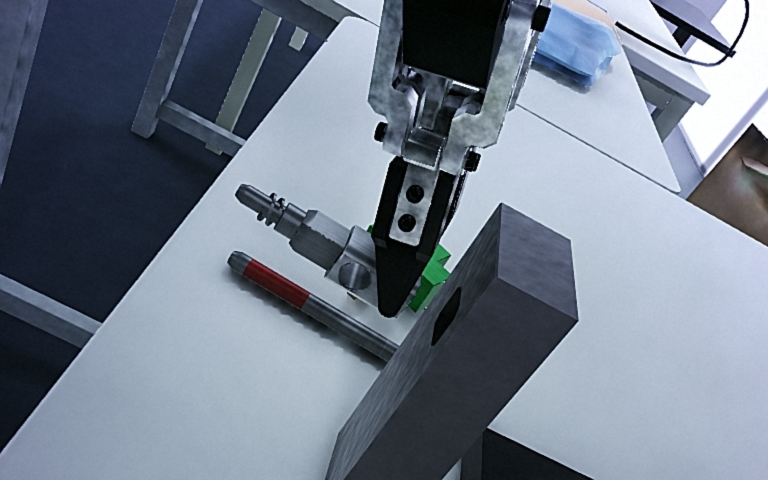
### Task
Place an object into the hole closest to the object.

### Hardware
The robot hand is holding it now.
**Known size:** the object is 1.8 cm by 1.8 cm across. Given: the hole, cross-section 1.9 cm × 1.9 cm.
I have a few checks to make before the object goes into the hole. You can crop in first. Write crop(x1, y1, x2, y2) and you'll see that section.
crop(280, 130, 560, 410)
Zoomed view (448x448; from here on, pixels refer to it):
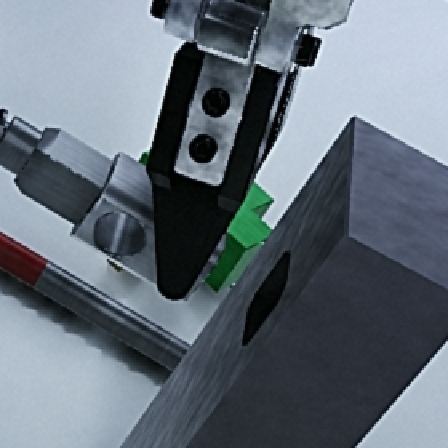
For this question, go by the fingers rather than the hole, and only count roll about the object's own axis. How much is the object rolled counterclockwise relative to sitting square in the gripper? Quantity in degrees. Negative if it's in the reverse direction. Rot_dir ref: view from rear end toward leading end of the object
-1
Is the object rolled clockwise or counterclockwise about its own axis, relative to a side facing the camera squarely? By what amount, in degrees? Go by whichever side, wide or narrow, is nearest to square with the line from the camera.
34° clockwise
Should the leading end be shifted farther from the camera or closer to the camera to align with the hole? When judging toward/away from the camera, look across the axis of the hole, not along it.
Closer
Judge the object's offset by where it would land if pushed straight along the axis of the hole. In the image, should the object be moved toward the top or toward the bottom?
Bottom
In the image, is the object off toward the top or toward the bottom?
Top
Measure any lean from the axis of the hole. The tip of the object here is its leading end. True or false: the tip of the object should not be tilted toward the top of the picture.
False
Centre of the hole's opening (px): (266, 297)
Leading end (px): (206, 260)
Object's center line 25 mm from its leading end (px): (110, 202)
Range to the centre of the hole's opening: 25.9 cm
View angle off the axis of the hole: 77°
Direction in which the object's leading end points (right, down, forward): [0.84, 0.52, 0.15]
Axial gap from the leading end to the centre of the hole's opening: 12.5 mm
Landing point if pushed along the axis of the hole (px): (255, 286)
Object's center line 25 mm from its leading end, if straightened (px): (106, 208)
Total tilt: 4°
